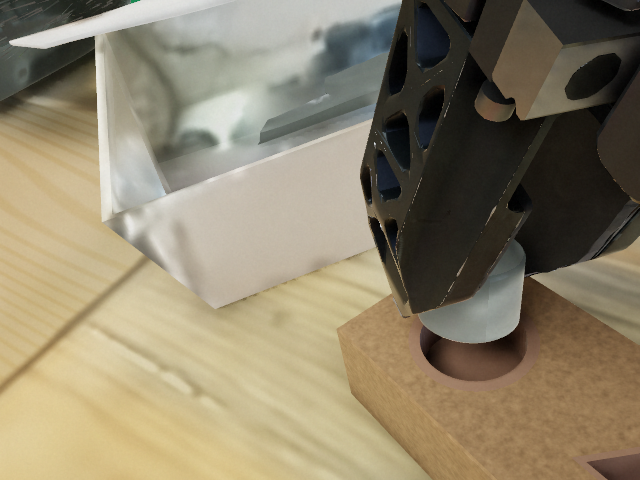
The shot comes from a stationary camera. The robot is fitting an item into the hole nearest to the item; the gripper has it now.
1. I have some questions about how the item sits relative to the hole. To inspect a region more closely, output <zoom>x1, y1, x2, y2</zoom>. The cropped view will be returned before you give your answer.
<zoom>380, 260, 560, 440</zoom>
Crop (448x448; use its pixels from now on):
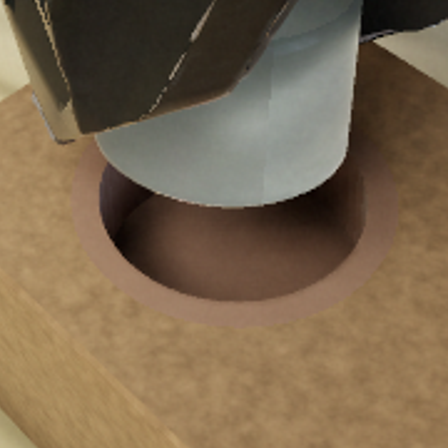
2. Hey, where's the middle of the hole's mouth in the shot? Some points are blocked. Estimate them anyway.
(230, 195)
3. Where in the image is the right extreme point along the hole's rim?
(367, 195)
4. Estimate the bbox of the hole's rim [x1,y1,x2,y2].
[99, 100, 367, 301]
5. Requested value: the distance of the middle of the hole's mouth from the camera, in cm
14.7 cm
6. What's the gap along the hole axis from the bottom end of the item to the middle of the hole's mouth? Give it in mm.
6 mm
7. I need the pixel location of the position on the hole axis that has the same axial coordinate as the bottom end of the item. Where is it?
(229, 146)
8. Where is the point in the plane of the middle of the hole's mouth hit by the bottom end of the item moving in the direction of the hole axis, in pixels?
(219, 182)
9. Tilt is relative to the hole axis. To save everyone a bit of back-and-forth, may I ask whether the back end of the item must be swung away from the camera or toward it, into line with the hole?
Toward
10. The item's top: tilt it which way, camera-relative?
Toward the camera.
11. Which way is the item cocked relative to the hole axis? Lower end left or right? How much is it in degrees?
4 deg left
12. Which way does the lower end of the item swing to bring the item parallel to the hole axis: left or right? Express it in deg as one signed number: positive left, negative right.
-4
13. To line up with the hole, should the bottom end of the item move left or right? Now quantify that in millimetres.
1 mm right
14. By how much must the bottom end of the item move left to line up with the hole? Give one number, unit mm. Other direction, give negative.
-1
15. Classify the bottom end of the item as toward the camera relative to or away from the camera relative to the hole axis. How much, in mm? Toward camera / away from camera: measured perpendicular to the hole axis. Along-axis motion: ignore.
2 mm away
